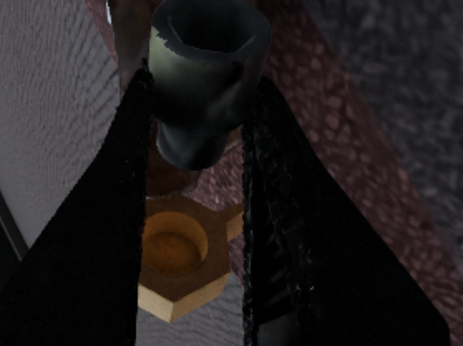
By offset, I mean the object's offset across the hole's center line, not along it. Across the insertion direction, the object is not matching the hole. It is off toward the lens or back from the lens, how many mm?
Toward the lens, 9.8 mm.
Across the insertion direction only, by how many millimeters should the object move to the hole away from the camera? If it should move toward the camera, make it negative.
+9.8 mm
